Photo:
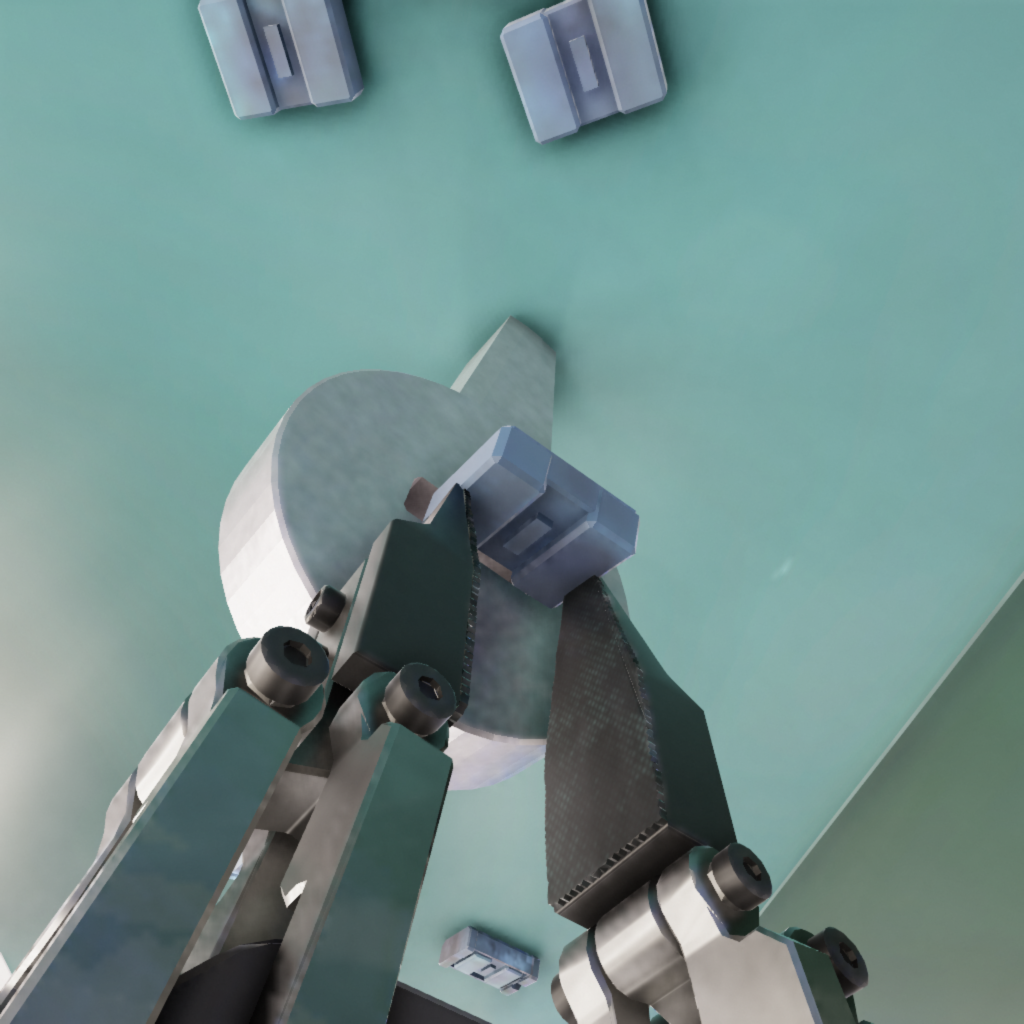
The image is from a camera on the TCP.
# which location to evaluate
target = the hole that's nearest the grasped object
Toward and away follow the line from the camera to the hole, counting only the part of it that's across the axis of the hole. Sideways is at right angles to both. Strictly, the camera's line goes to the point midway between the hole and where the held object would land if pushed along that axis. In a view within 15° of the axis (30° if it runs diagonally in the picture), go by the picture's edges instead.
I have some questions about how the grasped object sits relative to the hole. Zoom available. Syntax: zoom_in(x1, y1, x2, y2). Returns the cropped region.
zoom_in(350, 450, 640, 740)
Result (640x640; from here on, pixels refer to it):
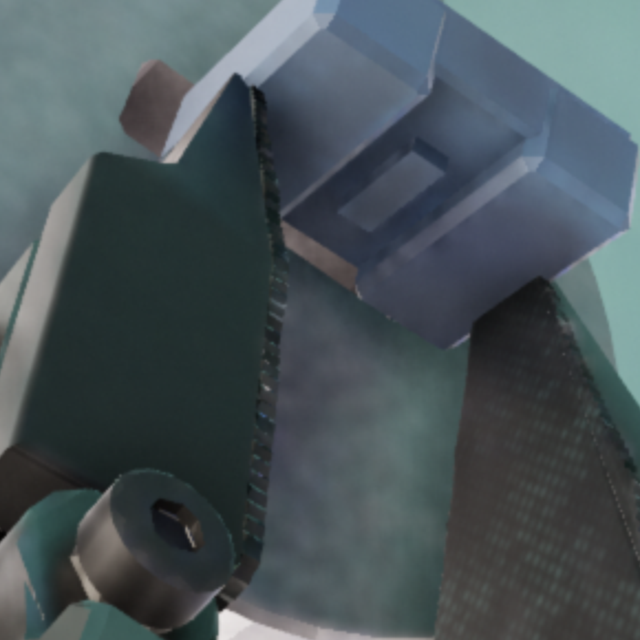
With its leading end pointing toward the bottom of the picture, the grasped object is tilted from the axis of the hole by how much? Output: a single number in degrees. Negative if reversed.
-1
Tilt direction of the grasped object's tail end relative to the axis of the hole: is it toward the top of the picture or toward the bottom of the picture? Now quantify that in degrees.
Down, 1°
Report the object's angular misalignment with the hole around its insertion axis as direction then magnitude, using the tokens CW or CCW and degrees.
CCW 2
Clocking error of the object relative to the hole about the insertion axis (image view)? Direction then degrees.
CCW 2 deg
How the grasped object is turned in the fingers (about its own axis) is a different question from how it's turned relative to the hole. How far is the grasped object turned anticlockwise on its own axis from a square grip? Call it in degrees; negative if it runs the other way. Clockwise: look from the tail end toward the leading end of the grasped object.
1
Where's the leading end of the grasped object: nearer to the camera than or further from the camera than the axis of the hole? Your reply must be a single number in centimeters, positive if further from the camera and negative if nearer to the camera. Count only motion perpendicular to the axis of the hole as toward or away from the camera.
-0.3
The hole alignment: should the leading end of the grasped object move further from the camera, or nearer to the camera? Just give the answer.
Further
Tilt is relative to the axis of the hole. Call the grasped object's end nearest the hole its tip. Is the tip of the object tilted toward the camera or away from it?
away
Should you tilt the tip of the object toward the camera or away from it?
toward
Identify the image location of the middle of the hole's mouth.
[276, 190]
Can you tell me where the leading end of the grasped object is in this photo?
[314, 225]
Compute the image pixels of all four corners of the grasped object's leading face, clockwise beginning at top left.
[182, 89], [465, 271], [445, 360], [148, 175]
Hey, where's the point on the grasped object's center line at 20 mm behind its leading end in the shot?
[462, 105]
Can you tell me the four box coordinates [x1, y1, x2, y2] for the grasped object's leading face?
[148, 89, 465, 360]
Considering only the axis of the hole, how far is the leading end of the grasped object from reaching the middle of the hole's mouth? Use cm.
0.3 cm
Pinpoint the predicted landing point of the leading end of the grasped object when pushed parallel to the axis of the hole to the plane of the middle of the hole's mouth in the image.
[292, 245]
